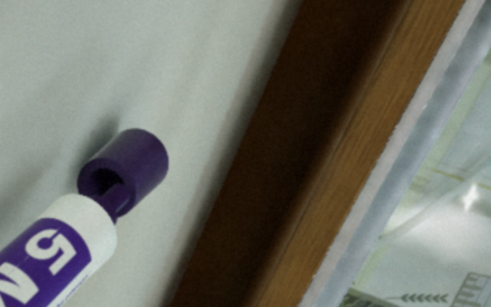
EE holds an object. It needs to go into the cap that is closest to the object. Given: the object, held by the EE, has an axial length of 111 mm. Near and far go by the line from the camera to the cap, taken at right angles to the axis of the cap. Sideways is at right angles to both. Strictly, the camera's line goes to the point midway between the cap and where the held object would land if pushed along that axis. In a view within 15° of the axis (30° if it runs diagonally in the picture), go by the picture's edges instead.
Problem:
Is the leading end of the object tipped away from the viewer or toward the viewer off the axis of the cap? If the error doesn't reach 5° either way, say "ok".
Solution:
toward

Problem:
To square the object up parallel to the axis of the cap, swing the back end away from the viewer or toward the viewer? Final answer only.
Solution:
toward

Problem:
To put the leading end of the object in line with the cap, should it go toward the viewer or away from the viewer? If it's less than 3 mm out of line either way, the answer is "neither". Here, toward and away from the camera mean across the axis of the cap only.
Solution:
away

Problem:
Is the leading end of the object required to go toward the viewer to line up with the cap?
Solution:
no

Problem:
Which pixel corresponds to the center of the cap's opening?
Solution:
[105, 189]

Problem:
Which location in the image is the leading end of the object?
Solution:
[125, 188]

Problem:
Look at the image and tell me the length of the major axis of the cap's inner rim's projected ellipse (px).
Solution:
44 px

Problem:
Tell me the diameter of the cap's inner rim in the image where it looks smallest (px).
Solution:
37 px

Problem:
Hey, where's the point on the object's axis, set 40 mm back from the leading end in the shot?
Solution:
[27, 281]

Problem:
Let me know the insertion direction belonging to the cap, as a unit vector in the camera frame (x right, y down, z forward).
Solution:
[0.35, -0.24, 0.90]

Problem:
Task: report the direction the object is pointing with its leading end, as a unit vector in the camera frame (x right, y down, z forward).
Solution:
[0.46, -0.35, 0.82]

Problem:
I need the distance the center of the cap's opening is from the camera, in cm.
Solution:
18.4 cm

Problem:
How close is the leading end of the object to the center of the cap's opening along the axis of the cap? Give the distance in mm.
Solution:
8 mm

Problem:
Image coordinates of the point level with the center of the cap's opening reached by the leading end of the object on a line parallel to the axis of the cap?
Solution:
[136, 177]

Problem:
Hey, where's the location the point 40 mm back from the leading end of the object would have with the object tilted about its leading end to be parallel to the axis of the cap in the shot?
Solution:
[47, 264]

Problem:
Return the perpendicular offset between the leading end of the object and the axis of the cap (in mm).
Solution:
9 mm
